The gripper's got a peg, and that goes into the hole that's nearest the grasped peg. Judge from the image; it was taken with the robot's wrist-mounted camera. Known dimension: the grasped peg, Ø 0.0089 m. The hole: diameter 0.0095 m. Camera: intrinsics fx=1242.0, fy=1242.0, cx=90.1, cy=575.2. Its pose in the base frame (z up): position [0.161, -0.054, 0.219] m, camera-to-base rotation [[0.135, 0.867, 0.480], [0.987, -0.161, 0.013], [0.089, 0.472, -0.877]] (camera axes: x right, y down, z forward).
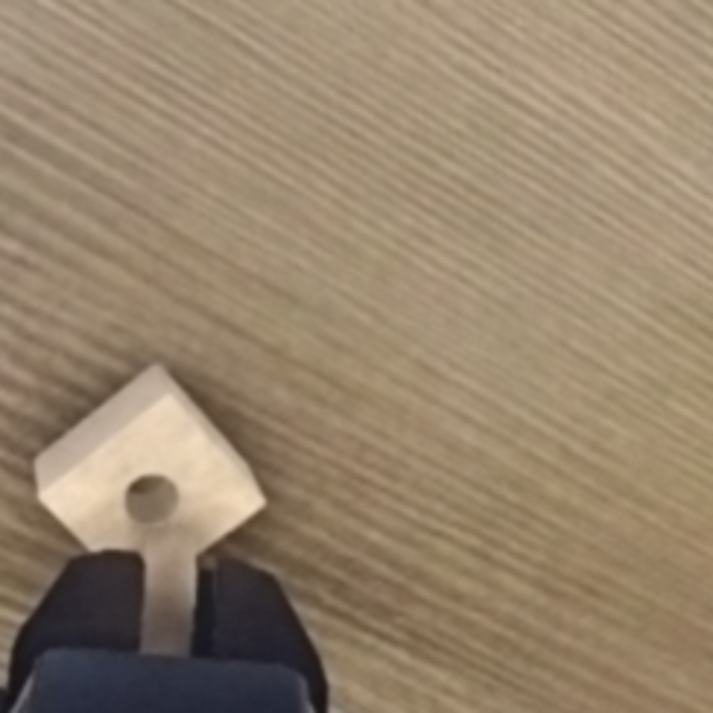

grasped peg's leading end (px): [171, 542]
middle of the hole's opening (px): [151, 501]
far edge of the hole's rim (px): [159, 524]
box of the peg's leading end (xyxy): [147, 521, 196, 563]
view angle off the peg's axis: 30°
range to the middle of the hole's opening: 22.4 cm
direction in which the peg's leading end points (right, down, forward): [0.09, -0.52, 0.85]
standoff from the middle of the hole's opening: 1.7 mm
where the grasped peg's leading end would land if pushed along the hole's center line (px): [170, 538]
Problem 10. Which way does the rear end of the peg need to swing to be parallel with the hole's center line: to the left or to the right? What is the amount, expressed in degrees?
right, 11°
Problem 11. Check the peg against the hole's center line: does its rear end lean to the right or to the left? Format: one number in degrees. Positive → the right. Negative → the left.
-11
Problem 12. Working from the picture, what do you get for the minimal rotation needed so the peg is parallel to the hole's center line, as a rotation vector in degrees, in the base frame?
[-10, -2, 0]
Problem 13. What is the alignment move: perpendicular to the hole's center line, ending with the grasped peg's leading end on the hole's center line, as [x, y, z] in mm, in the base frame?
[-8.1, -2.5, 0.0]
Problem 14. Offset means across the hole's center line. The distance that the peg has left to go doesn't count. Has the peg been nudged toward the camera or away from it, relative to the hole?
Away from it
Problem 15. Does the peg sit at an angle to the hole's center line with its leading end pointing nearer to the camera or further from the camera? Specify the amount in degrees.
0°
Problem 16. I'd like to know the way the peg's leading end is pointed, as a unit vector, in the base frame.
[-0.04, 0.18, -0.98]
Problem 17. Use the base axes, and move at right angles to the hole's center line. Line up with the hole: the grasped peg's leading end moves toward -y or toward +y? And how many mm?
-y, 2.5 mm
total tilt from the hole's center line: 11°
